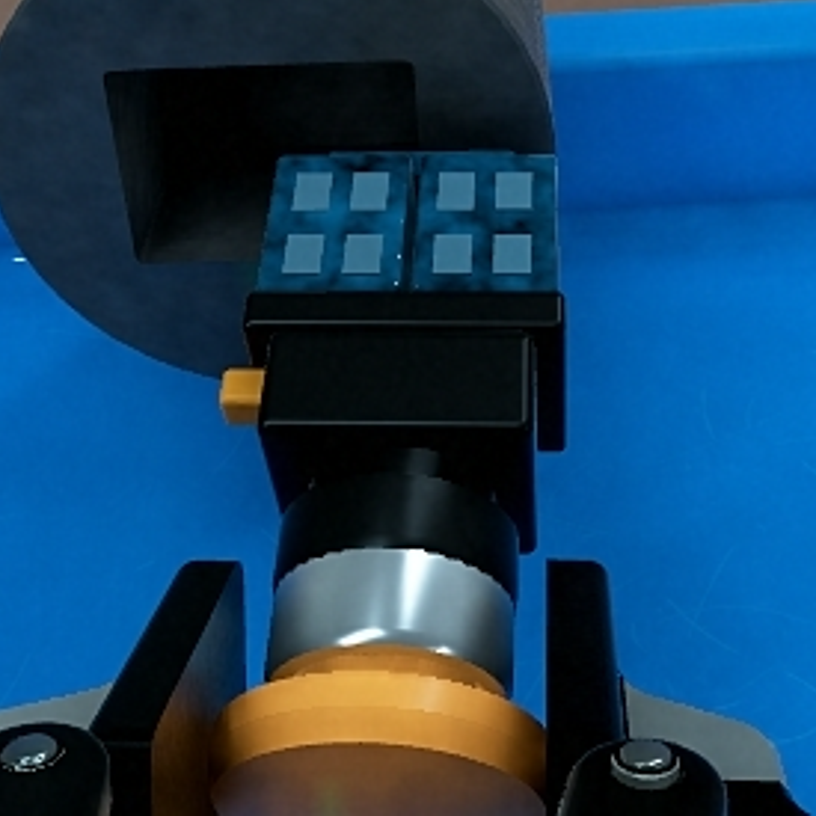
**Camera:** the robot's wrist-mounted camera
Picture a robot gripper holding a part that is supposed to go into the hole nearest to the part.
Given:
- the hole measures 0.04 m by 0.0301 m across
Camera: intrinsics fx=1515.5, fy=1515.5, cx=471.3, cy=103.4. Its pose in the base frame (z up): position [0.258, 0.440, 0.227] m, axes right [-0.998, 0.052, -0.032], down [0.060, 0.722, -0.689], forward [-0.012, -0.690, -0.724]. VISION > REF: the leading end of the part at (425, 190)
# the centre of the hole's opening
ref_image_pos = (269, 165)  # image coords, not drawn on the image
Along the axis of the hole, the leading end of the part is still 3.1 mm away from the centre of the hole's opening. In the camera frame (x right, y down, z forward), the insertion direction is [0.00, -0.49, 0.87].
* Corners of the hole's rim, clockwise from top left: (101, 70), (413, 59), (426, 254), (136, 264)
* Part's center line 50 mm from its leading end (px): (399, 540)
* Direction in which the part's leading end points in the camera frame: [0.04, -0.72, 0.69]
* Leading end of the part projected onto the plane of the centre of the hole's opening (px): (426, 177)
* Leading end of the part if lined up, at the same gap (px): (266, 178)
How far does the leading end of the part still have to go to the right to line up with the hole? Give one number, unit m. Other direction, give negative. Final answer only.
-0.0208
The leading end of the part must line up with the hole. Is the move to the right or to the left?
Left
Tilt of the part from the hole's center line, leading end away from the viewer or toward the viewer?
Toward
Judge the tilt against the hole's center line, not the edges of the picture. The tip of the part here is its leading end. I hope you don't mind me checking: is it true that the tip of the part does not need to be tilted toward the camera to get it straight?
Yes
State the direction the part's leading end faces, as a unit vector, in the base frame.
[-0.09, -1.00, -0.01]
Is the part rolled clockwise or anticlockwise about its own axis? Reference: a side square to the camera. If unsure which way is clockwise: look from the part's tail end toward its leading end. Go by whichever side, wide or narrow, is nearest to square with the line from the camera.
Anticlockwise
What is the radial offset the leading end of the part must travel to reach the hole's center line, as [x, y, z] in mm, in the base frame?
[20.6, -1.6, 2.4]
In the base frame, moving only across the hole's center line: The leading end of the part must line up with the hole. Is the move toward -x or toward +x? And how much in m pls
+x, 0.0206 m
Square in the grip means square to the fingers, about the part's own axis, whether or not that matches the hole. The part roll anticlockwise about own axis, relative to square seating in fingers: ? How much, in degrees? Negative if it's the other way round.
1
